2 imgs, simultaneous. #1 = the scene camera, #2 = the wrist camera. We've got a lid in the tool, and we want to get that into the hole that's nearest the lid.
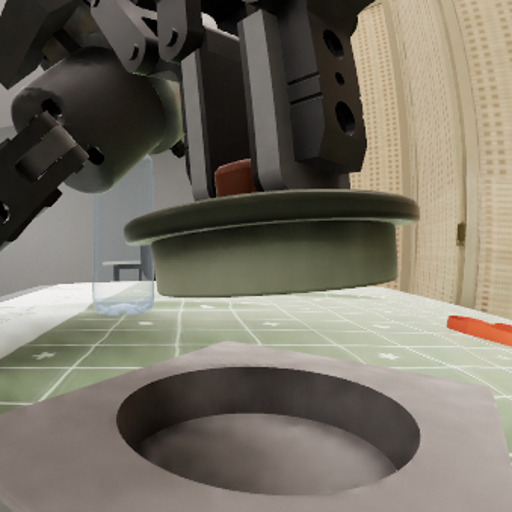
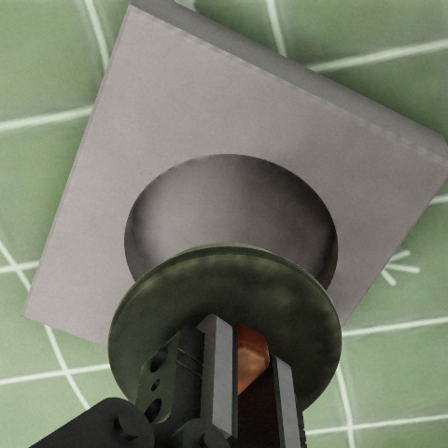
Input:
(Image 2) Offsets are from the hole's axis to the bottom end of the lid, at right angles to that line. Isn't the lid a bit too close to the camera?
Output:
No

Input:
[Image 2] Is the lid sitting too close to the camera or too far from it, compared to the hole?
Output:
Too far

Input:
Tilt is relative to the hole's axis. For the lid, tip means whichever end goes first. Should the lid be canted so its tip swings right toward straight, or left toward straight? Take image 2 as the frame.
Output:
Right

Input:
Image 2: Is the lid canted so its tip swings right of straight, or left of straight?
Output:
Left

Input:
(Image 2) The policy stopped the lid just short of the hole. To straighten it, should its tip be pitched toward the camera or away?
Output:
Its tip should be pitched toward the camera.

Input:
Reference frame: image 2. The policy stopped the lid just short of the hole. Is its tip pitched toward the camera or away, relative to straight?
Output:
Its tip is pitched away from the camera.

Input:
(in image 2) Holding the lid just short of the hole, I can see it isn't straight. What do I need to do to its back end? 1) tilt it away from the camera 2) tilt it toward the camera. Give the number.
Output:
1
